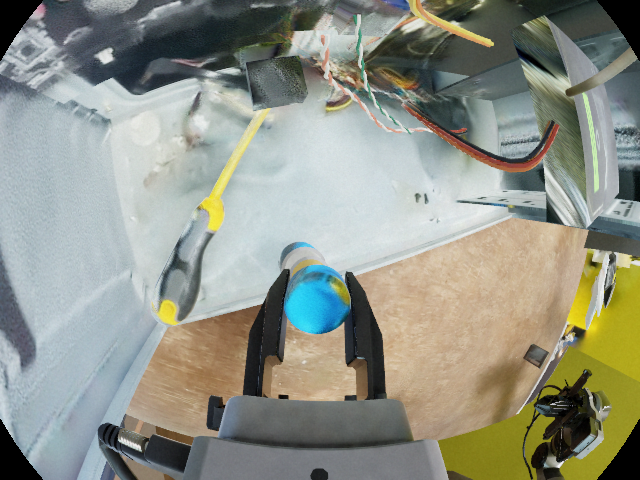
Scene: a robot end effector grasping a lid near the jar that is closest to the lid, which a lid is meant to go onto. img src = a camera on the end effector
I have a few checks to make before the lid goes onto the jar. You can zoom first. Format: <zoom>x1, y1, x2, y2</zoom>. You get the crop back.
<zoom>280, 240, 390, 350</zoom>
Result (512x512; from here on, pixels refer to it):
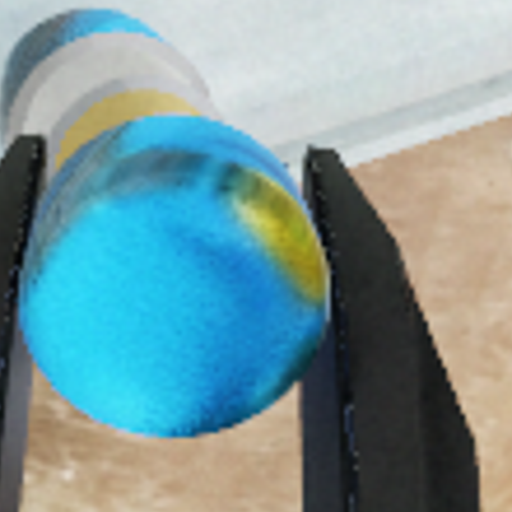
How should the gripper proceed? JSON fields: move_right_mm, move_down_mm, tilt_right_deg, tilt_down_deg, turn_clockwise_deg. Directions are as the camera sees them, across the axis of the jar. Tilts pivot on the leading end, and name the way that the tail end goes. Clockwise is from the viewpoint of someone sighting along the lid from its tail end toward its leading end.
{"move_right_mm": 0.5, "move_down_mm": -2.9, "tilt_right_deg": 14, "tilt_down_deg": 0, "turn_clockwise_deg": 0}
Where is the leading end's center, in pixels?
(172, 246)
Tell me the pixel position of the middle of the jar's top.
(139, 172)
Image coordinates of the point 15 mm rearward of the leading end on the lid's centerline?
(174, 298)
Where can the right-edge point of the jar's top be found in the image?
(236, 164)
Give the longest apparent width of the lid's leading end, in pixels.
279 px
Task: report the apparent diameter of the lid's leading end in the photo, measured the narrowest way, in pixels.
255 px
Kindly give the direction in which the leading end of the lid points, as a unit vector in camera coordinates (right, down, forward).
[-0.03, -0.17, 0.98]
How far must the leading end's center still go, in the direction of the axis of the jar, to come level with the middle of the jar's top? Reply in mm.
19.7 mm
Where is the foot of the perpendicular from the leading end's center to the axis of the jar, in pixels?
(176, 223)
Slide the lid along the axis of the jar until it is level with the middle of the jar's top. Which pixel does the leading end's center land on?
(135, 193)
